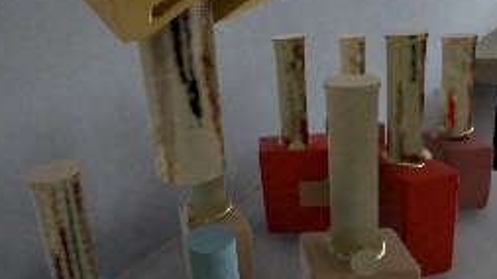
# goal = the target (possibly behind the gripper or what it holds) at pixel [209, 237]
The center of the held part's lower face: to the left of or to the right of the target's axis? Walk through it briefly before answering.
Lower end at (191, 168), target at (209, 237)
Gap along the axis ≈ 14.5 mm
Pushed straight on, it lands at (200, 238)
Its miss has a component of 9.1 px left
Scale that way ≈ 5.22 px/mm
Offset = 9.1 / 5.22 = 1.7 mm
=> left
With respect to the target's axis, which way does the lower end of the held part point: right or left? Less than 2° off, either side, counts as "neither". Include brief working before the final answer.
Lower end at (191, 168)
20 mm back along its center line: (178, 61)
If it were straight, that would be at (176, 61)
The difference has a component of 1.5 px right
At about 5.9 px/mm, that's 1.5 / 5.9 = 0.3 mm
Its upper end leans asin(0.3 / 20) = 1° that way, so its lower end points left
=> neither
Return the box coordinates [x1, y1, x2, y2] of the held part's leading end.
[157, 154, 225, 185]
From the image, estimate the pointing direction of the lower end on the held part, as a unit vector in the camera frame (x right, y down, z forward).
[0.11, 0.95, 0.28]
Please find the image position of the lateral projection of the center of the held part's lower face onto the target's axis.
(200, 168)
